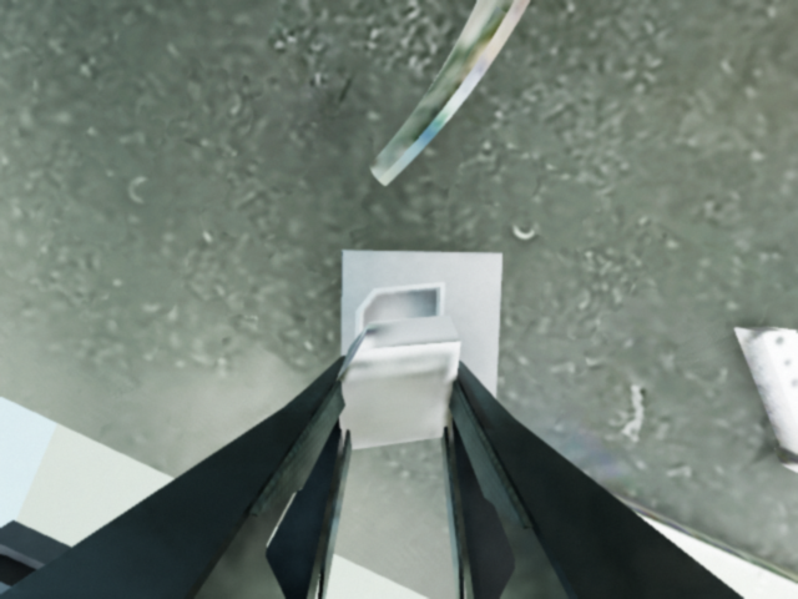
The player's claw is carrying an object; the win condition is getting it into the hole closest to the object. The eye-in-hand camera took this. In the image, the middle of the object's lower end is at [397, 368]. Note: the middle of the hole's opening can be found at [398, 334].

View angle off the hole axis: 11.1°
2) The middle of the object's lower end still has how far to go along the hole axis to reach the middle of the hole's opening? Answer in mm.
Can't tell exactly when looking along the axis: probably 19 to 34 mm. A look from the side would help.
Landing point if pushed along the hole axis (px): [398, 346]
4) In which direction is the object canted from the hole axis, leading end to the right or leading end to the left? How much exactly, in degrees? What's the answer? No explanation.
Right, 0.6°
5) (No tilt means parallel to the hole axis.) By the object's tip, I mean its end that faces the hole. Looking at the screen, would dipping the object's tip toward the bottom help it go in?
Yes
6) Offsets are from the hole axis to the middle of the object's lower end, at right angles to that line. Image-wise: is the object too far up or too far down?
Too far down
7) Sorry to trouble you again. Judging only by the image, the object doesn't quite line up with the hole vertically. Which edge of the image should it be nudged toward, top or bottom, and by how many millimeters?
Top, 5.7 mm
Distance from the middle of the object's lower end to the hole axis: 5.7 mm
